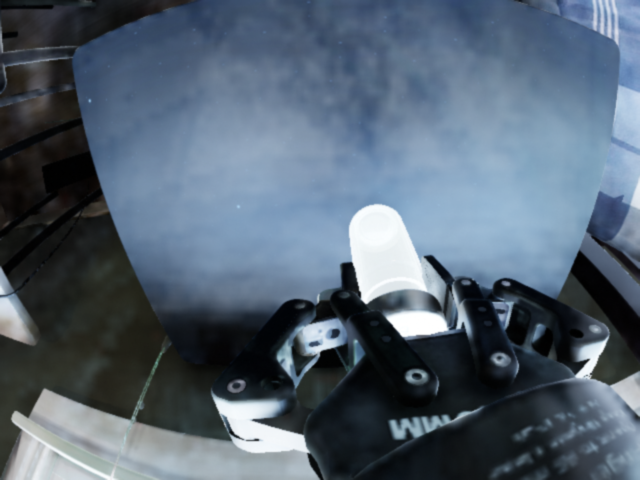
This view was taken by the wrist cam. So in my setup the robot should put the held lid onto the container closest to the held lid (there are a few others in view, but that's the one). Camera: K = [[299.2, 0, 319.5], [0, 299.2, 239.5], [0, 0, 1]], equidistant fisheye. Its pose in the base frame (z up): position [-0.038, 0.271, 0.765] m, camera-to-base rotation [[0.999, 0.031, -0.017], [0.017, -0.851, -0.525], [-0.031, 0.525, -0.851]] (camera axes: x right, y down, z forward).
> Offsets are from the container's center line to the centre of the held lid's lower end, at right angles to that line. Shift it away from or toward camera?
Away

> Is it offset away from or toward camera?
Toward

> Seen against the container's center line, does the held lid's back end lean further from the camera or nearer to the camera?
further

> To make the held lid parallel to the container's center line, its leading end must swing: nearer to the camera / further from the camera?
further

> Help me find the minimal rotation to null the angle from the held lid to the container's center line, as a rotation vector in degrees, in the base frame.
[-5, -3, 0]

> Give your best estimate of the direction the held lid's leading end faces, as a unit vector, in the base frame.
[-0.04, 0.10, -0.99]

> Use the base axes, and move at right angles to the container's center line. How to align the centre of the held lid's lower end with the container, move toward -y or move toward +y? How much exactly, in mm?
6.0 mm -y
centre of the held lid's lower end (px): [398, 318]
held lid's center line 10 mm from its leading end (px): [402, 334]
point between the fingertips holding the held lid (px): [387, 274]
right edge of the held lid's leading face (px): [440, 307]
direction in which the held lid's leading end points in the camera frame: [-0.01, -0.60, 0.80]
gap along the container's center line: 16.9 mm
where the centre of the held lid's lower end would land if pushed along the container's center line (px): [393, 295]
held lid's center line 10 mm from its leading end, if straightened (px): [401, 333]
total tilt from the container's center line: 6°
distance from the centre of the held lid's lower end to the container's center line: 6.5 mm
